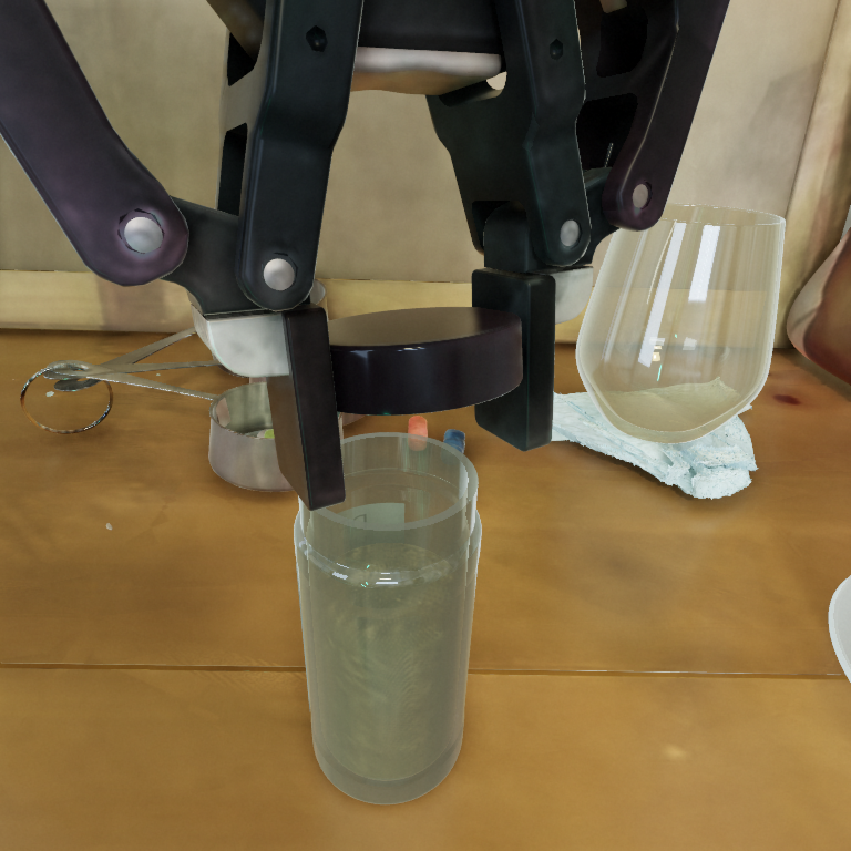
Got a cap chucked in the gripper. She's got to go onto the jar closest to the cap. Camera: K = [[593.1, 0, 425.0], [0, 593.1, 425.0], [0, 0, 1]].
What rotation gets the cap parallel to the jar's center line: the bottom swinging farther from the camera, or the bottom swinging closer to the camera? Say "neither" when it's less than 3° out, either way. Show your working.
If it were straight, the cap would be seen about 66° from end-on
It's seen about 75° from end-on
Its rear end leans 75 - 66 = 9° farther from the camera, so its bottom points closer to the camera
Answer: farther

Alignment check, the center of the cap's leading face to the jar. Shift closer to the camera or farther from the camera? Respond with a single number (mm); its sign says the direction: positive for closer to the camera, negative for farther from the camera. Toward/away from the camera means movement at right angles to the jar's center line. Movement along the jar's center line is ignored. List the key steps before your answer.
Bottom at (414, 381), jar at (388, 474)
Gap along the axis ≈ 20.0 mm
Pushed straight on, it lands at (412, 464)
Its miss has a component of 10.1 px farther from the camera
Scale that way ≈ 2.45 px/mm
Offset = 10.1 / 2.45 = 4.1 mm
Answer: 4.1

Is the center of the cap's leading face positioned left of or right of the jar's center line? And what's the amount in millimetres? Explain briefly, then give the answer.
Bottom at (414, 381), jar at (388, 474)
Gap along the axis ≈ 20.0 mm
Pushed straight on, it lands at (412, 464)
Its miss has a component of 23.8 px right
Scale that way ≈ 4.59 px/mm
Offset = 23.8 / 4.59 = 5.2 mm
Answer: 5.2 mm right

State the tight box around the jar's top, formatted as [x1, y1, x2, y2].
[296, 432, 478, 530]

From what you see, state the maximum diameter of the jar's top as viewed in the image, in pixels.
182

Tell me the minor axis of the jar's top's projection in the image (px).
98

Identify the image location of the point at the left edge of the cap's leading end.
(307, 390)

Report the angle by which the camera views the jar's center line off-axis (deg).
57
